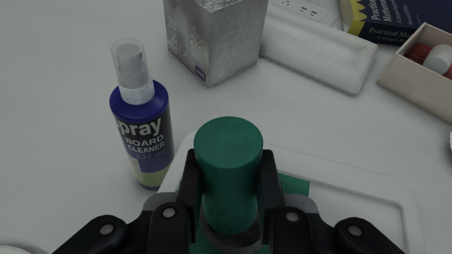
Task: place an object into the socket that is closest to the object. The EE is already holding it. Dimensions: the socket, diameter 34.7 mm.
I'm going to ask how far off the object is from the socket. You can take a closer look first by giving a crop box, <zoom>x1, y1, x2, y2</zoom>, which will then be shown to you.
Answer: <zoom>130, 64, 320, 254</zoom>
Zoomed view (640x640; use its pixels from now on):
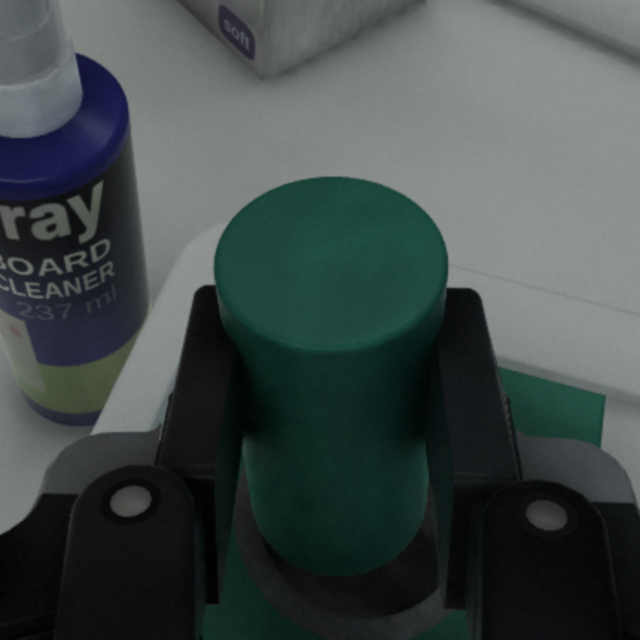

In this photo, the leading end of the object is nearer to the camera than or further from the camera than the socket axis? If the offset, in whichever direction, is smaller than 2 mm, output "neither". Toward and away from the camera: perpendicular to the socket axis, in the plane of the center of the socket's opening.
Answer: neither

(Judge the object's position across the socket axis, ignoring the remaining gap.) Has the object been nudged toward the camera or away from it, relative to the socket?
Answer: Away from it

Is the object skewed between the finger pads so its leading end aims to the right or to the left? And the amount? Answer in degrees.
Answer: Right, 2°

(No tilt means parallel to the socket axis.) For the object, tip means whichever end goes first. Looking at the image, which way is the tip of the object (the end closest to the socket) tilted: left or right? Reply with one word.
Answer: right

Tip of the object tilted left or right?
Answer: Right

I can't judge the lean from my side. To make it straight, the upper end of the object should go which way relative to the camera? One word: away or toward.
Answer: toward

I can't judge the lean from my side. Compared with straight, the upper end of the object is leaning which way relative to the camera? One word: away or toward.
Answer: away
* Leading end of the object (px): [338, 492]
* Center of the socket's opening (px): [361, 510]
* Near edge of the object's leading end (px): [316, 575]
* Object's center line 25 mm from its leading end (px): [336, 410]
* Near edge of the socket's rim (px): [337, 614]
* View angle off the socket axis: 22°
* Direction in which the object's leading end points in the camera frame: [0.03, 0.70, 0.71]
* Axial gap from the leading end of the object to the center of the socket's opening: 2.1 mm
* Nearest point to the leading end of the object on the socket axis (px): [362, 506]
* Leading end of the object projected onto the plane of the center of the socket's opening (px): [337, 497]
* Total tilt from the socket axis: 9°
